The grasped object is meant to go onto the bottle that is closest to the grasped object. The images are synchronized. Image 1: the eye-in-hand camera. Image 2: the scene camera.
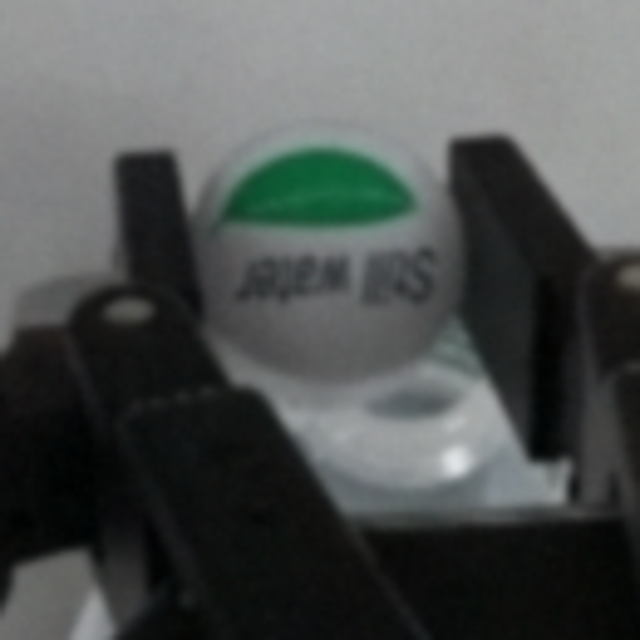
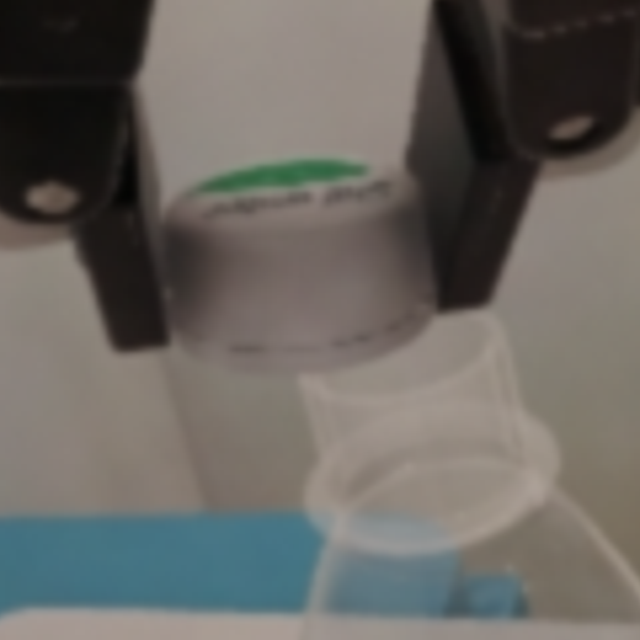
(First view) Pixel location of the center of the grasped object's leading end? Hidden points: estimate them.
(312, 279)

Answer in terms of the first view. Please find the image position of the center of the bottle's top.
(402, 331)

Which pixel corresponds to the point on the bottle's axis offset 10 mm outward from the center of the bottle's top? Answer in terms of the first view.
(403, 311)

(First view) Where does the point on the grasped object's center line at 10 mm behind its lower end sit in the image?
(321, 259)

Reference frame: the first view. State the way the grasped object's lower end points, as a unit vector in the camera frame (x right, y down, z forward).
[0.05, 0.33, 0.94]

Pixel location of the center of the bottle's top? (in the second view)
(399, 348)

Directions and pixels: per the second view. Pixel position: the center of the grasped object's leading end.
(304, 315)

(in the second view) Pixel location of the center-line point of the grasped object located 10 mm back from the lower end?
(296, 239)

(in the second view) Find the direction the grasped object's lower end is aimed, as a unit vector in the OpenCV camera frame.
[0.09, 0.95, 0.29]

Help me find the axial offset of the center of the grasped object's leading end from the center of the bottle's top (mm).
5 mm

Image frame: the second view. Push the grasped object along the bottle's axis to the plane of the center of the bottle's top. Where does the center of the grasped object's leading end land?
(313, 350)

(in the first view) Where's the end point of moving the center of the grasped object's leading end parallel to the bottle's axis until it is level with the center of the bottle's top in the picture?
(313, 289)

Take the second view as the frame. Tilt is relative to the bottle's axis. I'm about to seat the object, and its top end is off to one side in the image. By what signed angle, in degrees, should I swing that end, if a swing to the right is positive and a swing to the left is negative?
-9°

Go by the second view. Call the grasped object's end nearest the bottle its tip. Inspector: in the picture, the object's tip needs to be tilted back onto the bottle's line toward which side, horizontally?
Right

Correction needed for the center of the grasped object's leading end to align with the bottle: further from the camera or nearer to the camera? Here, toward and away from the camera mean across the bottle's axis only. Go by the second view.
Nearer

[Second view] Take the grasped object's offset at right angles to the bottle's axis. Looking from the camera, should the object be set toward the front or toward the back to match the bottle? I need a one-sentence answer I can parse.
It should be set toward the front.

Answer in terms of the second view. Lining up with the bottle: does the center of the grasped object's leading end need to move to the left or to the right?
Right

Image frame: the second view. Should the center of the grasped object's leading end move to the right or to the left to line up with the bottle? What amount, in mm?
Right, 10 mm
